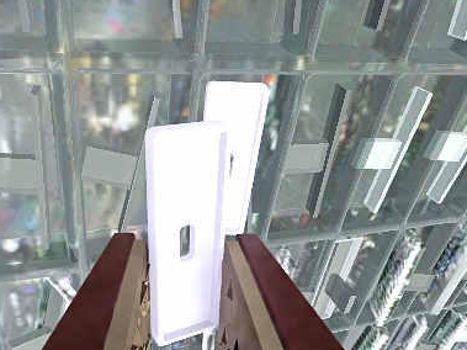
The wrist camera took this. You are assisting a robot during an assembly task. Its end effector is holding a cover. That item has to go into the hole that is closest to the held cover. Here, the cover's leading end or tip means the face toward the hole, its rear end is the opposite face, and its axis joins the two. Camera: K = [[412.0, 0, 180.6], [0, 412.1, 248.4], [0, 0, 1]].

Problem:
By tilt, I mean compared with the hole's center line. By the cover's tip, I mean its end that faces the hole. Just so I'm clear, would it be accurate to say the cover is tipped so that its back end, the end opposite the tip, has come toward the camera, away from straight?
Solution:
Yes
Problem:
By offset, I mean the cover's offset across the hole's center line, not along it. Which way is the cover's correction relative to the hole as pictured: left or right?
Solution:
Left
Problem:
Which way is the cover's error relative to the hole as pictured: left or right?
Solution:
Right
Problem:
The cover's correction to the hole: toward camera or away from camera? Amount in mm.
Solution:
Away from camera, 1.0 mm.
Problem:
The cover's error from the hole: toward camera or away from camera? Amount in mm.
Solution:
Toward camera, 1.0 mm.
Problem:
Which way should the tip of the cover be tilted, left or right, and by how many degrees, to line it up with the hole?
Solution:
Right, 11 degrees
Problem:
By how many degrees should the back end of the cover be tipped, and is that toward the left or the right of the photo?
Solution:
11°, toward the left.
